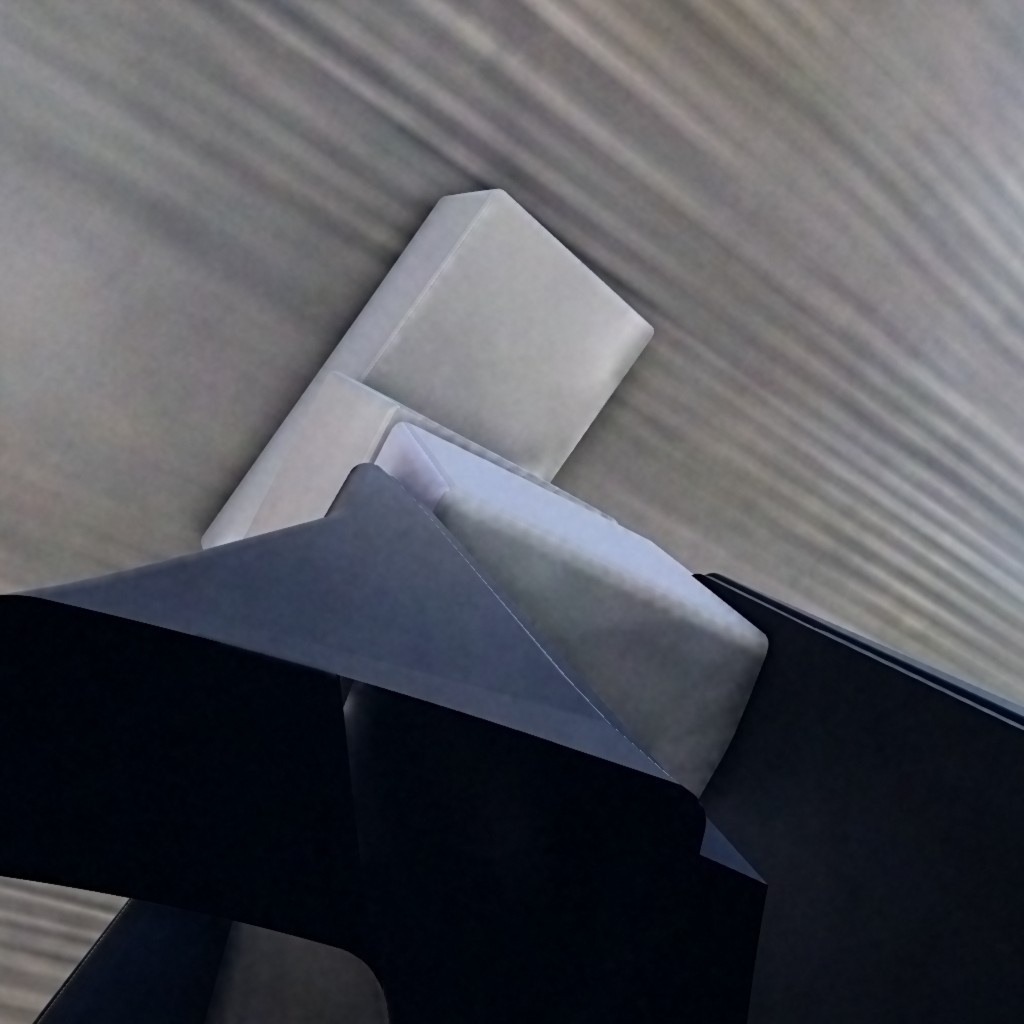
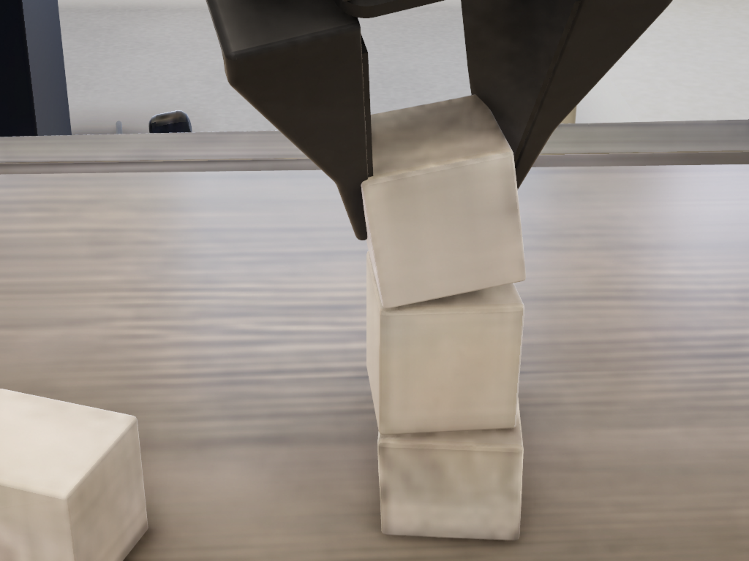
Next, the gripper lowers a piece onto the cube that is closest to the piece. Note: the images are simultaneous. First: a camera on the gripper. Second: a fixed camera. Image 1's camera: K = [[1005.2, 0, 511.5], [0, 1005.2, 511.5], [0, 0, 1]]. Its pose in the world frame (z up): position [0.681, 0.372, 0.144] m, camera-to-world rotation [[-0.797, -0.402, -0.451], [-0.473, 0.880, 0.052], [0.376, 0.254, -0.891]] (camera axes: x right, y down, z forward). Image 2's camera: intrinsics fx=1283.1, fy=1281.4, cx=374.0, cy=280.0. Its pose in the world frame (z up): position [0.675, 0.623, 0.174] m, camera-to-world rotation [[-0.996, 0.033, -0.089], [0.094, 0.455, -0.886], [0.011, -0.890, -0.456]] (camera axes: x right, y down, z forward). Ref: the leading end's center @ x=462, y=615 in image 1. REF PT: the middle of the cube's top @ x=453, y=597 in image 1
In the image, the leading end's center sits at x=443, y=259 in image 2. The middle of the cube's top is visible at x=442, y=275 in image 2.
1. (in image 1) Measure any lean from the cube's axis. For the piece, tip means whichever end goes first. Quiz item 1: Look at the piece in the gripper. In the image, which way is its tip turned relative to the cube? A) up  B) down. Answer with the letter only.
B

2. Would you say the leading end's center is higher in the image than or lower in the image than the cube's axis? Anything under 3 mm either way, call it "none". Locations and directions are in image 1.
none

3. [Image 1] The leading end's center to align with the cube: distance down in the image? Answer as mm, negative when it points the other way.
-0.4

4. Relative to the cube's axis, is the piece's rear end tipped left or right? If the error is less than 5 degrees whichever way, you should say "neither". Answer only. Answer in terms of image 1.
left

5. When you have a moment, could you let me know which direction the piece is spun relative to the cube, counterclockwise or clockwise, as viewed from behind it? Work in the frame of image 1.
Counterclockwise
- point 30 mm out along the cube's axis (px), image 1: x=583, y=730
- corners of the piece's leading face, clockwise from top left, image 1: x=398, y=413, x=658, y=544, x=519, y=792, x=257, y=689
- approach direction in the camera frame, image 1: [-0.38, -0.25, 0.89]
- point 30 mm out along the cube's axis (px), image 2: x=448, y=139
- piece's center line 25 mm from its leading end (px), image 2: x=428, y=151
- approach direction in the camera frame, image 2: [-0.01, 0.89, 0.46]
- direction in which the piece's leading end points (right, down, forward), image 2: [0.14, 0.84, 0.52]
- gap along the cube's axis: 3.9 mm
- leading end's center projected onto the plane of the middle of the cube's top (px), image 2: x=442, y=276
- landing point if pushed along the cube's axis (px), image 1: x=450, y=601
